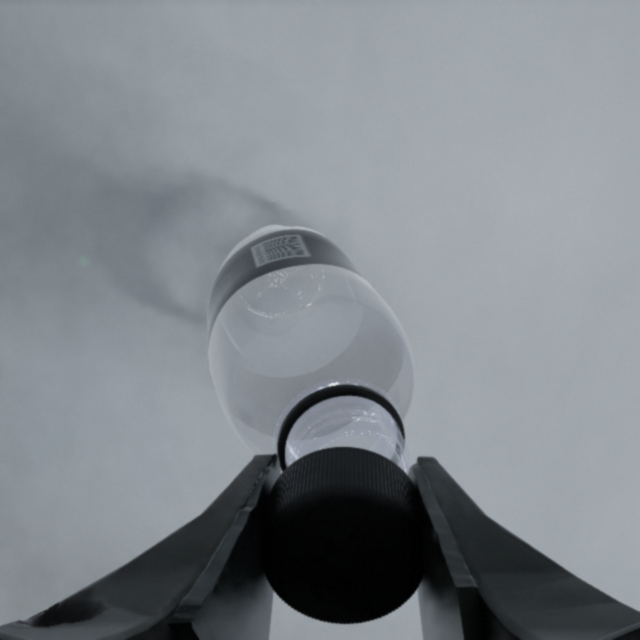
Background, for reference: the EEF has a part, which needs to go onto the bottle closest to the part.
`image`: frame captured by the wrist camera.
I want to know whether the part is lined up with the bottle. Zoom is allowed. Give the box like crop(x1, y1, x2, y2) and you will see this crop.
crop(170, 320, 480, 630)
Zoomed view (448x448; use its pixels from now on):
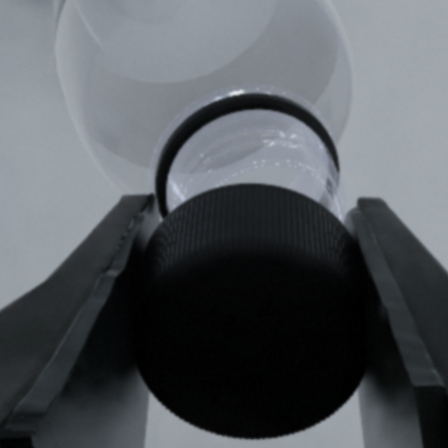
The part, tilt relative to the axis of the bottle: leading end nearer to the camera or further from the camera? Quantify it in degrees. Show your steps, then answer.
Leading end at [251, 279]
10 mm back along its center line: [251, 328]
If it were straight, that would be at [267, 327]
The difference has a component of 4.1 px nearer to the camera
At about 6.39 px/mm, that's 4.1 / 6.39 = 0.6 mm
Its tail end leans asin(0.6 / 10) = 3° that way, so its leading end points further from the camera
So: Further, 3 degrees
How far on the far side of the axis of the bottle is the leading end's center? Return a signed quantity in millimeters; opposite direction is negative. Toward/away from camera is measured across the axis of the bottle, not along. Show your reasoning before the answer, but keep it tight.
Leading end at [251, 279], bottle at [267, 230]
Gap along the axis ≈ 15.6 mm
Pushed straight on, it lands at [230, 216]
Its miss has a component of 26.6 px nearer to the camera
Scale that way ≈ 5.6 px/mm
Offset = 26.6 / 5.6 = 4.8 mm
So: -4.8
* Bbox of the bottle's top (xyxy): [186, 158, 346, 299]
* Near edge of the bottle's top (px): [243, 163]
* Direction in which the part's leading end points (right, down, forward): [0.04, -0.35, 0.94]
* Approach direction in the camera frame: [-0.17, -0.35, 0.92]
